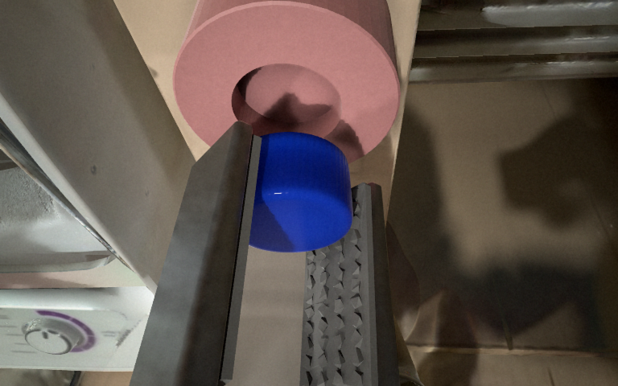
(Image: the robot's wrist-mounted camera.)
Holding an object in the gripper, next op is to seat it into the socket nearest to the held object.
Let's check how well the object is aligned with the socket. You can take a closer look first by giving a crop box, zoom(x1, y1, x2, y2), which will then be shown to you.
zoom(130, 0, 430, 300)
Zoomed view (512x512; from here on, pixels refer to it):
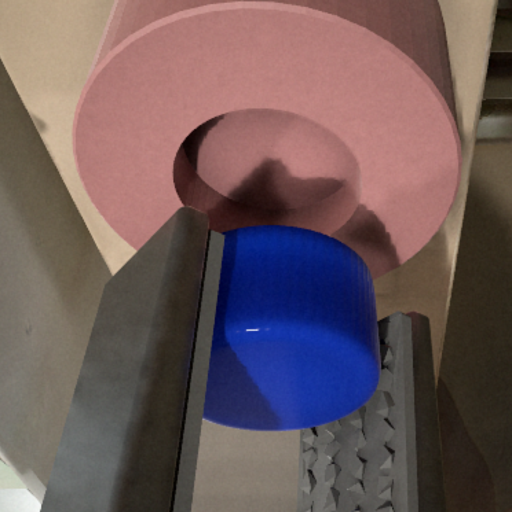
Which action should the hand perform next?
Tilt the object's back end 3.8° left, pivoting on its leading end. Shift the object 2 mm left and 2 mm to the near side. Then push it straight in.
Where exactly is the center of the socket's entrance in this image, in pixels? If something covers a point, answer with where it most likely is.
[267, 186]
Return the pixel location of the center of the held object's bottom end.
[272, 293]
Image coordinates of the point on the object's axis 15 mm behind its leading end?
[272, 378]
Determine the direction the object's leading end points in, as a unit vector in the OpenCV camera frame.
[-0.03, -0.83, 0.55]
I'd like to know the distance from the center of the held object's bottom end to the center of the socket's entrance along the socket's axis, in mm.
21 mm
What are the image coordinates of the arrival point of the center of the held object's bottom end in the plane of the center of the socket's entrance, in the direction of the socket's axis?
[280, 196]
